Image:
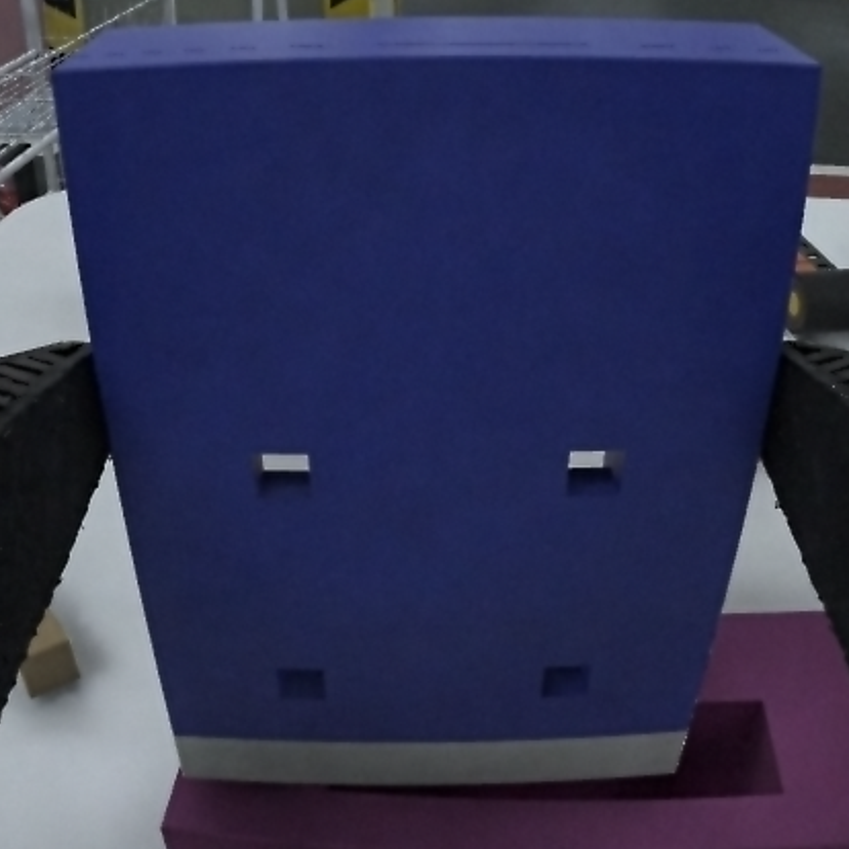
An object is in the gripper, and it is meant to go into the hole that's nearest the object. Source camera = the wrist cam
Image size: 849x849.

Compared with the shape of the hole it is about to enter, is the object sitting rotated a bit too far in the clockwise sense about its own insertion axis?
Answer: No
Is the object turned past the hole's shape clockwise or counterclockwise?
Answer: counterclockwise
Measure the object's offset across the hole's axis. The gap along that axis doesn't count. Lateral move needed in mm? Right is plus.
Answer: 18.7 mm
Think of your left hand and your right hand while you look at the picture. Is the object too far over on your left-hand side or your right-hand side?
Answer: It's too far over on the left-hand side.
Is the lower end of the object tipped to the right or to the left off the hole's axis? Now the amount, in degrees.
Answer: 0°
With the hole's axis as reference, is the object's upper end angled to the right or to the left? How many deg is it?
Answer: 0°
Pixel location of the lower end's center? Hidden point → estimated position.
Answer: (429, 735)
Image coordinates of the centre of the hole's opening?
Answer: (545, 750)
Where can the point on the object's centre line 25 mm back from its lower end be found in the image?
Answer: (432, 628)
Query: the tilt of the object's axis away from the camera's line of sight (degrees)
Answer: 38
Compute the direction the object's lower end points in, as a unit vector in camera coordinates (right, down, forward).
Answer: [0.03, 0.90, 0.44]
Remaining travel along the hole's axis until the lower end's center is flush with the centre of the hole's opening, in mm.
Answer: 4.2 mm
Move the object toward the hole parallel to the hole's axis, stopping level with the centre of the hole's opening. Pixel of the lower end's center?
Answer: (429, 751)
